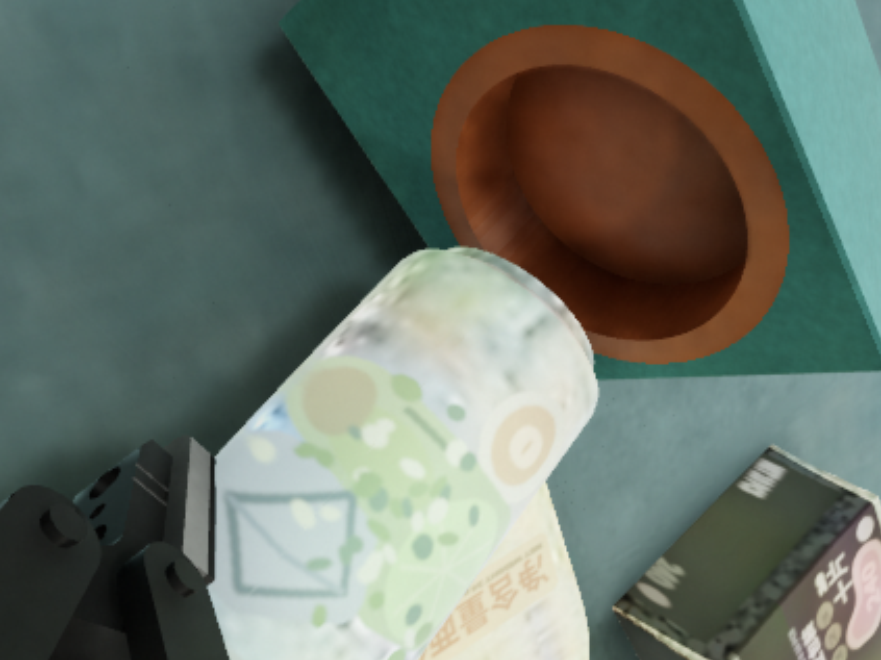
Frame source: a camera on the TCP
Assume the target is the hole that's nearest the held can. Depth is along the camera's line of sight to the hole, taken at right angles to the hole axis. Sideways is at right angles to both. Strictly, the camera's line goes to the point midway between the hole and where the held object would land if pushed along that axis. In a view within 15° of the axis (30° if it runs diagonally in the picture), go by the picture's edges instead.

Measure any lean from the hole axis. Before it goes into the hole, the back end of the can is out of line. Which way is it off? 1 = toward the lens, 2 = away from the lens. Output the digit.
2
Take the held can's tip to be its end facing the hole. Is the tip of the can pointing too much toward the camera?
Yes
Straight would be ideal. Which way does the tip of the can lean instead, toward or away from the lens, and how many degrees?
Toward the lens, 9°
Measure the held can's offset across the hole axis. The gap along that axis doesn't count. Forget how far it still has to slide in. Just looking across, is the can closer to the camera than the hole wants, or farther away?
farther away
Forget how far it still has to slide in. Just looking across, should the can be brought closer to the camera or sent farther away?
closer
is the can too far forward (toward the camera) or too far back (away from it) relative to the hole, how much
too far back, 33.1 mm
